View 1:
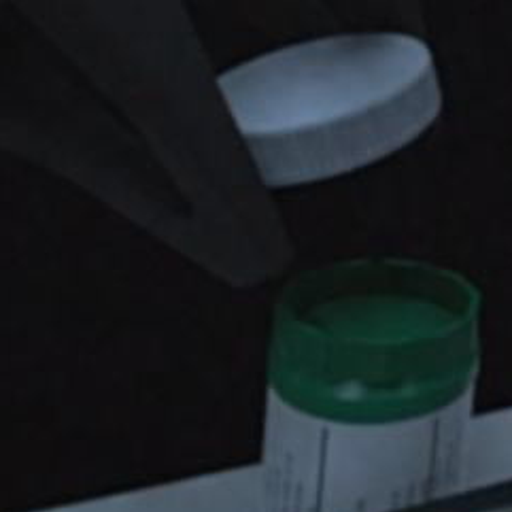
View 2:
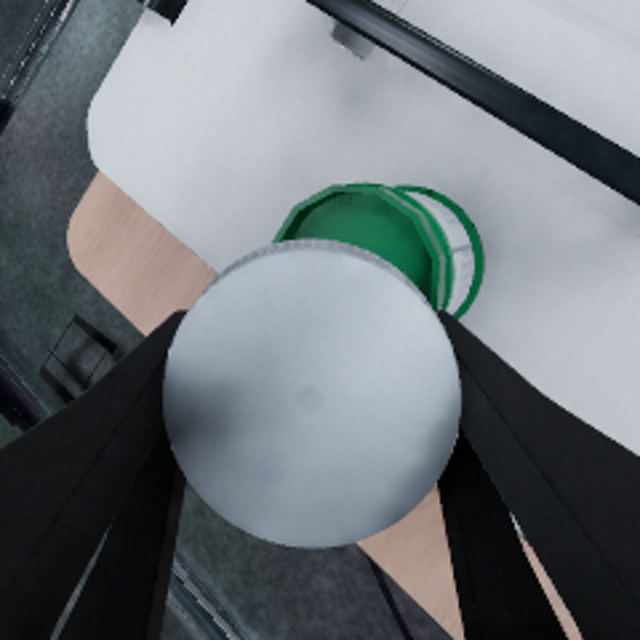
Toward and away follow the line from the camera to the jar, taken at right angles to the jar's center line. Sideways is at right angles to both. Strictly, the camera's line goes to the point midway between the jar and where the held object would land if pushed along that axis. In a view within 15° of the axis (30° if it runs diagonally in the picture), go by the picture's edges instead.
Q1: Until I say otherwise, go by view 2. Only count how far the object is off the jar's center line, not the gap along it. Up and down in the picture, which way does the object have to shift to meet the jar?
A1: Up
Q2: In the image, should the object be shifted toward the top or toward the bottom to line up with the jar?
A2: Toward the top
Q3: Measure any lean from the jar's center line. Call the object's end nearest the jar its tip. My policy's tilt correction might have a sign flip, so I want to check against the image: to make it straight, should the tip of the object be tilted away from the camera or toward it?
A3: The tip should be tilted toward the camera.
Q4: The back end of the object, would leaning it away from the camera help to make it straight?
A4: Yes
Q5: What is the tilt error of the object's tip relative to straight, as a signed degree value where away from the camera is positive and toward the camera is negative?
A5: +17°
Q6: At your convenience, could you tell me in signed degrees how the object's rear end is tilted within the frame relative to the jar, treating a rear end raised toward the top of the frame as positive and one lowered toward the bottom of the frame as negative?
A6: -13°
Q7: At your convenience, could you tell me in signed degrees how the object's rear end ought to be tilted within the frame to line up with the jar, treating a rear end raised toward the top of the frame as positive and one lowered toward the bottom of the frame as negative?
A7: +13°
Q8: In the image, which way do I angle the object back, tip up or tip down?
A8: Tip down
